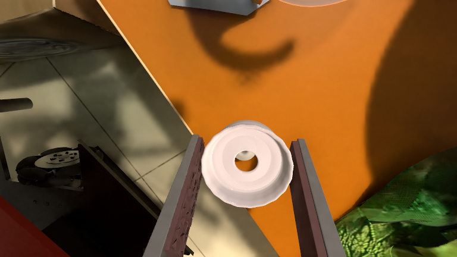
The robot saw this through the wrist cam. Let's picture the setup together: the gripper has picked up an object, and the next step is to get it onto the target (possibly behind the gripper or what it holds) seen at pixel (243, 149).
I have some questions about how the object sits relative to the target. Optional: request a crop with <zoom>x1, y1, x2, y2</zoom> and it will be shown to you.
<zoom>200, 100, 310, 210</zoom>
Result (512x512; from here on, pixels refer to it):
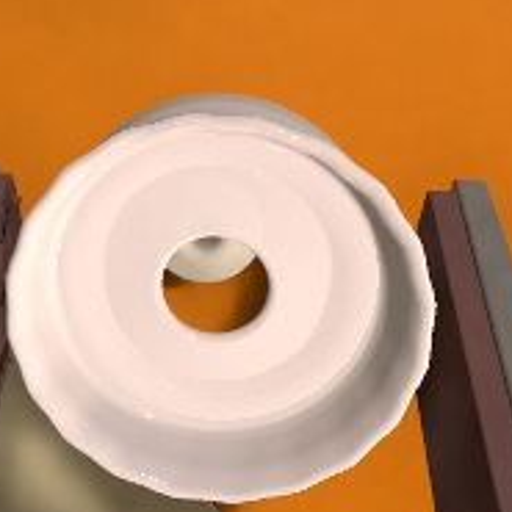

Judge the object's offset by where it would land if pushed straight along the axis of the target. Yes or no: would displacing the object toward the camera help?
No

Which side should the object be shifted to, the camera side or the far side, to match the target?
The far side, 1.8 mm.

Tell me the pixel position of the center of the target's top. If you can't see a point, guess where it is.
(204, 232)

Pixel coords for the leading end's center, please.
(216, 241)

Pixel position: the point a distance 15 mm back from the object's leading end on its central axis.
(214, 290)

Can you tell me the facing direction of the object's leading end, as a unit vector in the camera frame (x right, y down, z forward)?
[0.11, -0.27, 0.96]

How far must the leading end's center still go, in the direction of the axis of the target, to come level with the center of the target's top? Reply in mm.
7.8 mm
